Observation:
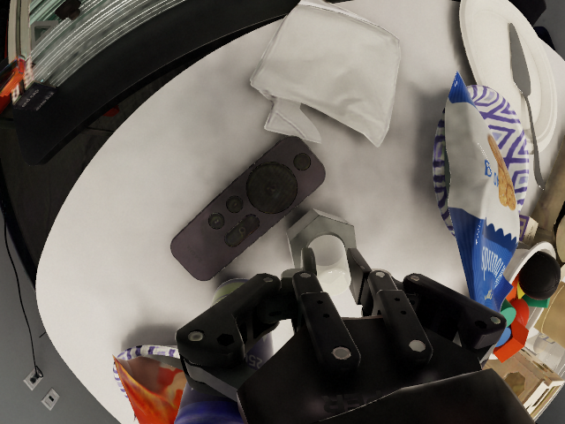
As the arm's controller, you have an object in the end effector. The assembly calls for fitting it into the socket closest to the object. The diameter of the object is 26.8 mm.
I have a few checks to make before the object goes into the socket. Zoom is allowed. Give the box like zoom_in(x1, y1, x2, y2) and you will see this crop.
zoom_in(260, 200, 380, 320)
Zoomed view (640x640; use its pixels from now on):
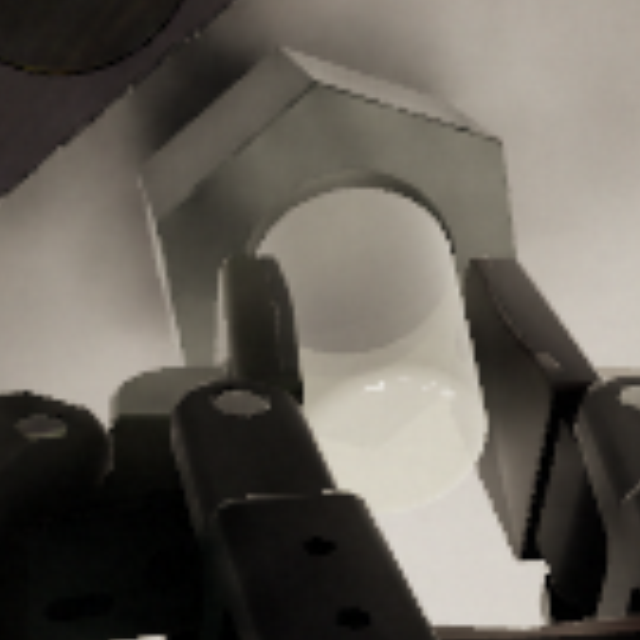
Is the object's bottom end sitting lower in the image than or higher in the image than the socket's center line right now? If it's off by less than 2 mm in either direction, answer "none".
Higher
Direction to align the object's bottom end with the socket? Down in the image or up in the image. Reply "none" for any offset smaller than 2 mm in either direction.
Down
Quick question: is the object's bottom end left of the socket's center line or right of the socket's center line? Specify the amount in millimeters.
Left, 1 mm
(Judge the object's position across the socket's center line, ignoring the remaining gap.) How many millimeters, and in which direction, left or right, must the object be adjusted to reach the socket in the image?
1 mm, right
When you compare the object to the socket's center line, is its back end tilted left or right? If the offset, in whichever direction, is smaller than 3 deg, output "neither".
Left
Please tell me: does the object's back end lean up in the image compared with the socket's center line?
No
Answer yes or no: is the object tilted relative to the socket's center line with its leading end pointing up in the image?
Yes
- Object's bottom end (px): (352, 274)
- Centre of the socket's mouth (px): (349, 277)
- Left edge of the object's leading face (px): (251, 273)
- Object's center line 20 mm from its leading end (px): (373, 365)
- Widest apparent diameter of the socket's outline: 223 px
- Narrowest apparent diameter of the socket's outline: 200 px
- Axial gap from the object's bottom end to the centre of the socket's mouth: 6 mm
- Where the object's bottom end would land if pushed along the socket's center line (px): (341, 259)
